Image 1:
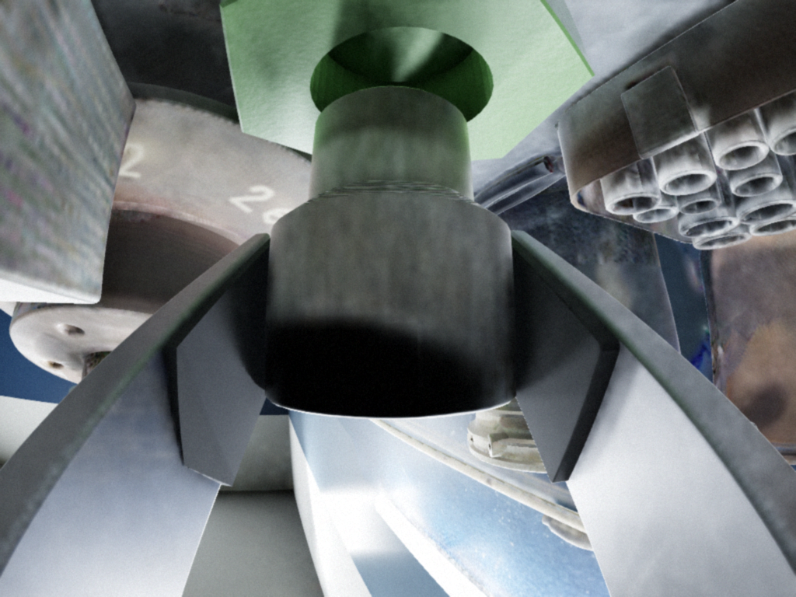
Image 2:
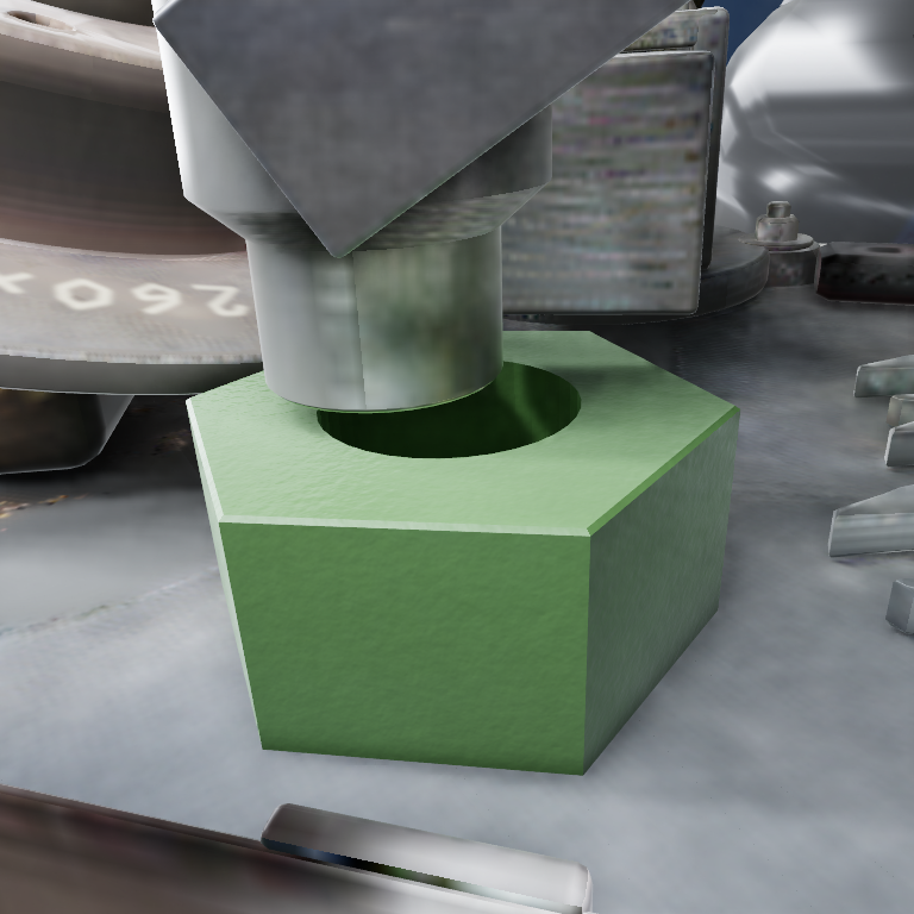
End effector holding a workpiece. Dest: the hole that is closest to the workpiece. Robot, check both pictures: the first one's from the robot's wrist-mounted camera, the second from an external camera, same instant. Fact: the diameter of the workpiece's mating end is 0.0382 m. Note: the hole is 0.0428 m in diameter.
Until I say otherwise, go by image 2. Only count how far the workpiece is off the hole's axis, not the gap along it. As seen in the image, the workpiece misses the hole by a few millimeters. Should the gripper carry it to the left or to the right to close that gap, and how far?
To the right, 10 mm
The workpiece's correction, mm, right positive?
10 mm
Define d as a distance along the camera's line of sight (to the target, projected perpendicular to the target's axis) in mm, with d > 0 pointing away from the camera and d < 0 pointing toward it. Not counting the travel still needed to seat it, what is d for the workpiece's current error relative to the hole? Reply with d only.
2
